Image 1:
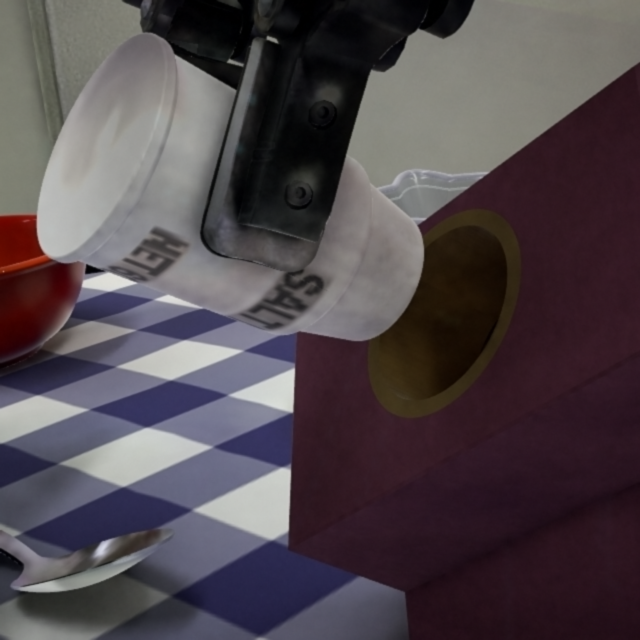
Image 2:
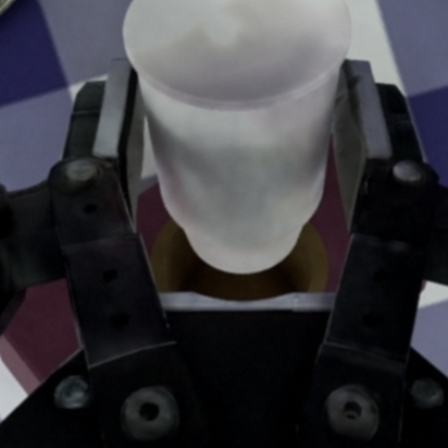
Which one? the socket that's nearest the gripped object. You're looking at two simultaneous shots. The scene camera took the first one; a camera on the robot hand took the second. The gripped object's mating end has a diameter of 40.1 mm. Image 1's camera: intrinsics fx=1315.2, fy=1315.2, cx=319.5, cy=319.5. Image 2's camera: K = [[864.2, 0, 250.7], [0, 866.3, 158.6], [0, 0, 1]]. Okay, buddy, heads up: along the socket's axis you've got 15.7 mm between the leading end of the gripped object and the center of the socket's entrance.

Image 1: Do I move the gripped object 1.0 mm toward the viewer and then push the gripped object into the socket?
Yes. It's already straight, so go ahead.

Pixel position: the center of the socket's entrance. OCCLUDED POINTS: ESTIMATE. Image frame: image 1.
(440, 311)

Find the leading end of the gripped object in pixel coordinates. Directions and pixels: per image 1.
(384, 280)

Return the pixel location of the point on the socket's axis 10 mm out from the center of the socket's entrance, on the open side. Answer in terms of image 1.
(405, 294)

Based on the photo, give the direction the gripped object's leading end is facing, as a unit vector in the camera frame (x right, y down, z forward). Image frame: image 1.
[0.78, 0.34, 0.52]

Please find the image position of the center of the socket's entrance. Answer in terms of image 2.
(238, 262)

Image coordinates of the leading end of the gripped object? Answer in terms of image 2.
(243, 231)

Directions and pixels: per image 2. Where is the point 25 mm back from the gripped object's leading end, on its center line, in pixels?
(241, 169)

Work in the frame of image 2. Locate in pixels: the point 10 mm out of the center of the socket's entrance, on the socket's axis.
(239, 242)

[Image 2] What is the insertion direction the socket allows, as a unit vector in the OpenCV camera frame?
[-0.02, 0.64, 0.77]

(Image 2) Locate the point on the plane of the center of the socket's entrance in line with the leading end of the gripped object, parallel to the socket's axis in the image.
(242, 264)

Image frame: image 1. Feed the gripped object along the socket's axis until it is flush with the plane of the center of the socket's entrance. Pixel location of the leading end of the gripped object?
(438, 308)
